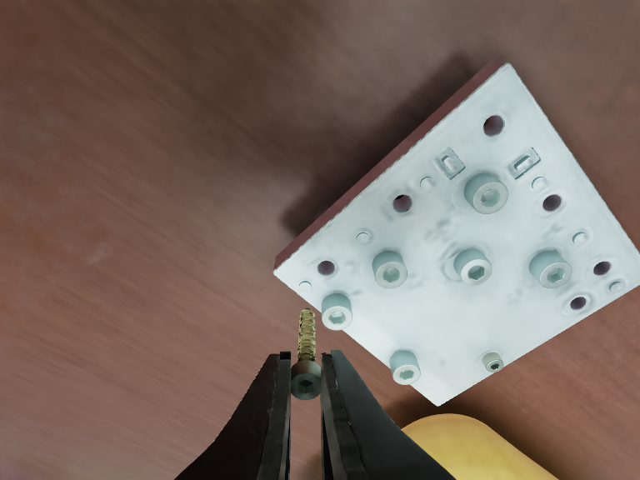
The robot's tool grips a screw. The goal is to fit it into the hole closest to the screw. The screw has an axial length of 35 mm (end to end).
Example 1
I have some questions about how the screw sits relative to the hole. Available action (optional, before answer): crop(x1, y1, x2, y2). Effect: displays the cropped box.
crop(180, 220, 390, 430)
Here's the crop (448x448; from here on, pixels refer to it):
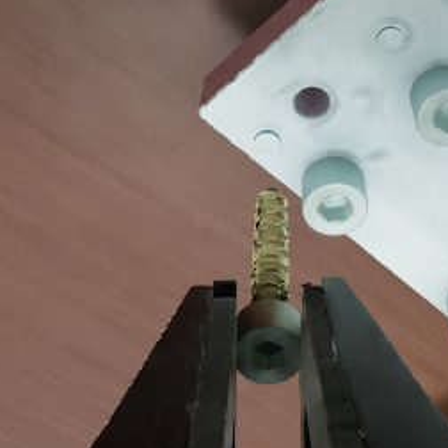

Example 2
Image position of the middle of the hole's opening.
(312, 102)

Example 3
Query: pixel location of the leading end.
(272, 199)

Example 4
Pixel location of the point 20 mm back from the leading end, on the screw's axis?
(270, 276)

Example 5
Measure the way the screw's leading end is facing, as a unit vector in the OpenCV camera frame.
[-0.02, -0.32, 0.95]

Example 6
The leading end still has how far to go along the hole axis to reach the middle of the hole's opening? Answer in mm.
30.5 mm

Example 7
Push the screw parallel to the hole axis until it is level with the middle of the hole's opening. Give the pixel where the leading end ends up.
(274, 94)

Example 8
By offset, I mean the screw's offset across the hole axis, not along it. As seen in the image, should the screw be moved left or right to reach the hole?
Right

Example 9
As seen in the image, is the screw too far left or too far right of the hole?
Too far left

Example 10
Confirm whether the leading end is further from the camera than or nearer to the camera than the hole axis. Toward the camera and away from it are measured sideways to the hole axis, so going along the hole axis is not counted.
nearer

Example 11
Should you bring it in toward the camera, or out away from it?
Out away from it

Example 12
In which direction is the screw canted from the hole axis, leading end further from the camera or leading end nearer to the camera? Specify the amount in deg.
9° further

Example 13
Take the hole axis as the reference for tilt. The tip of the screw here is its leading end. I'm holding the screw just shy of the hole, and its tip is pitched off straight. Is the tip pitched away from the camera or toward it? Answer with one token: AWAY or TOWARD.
AWAY

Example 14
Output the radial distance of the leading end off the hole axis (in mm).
7.2
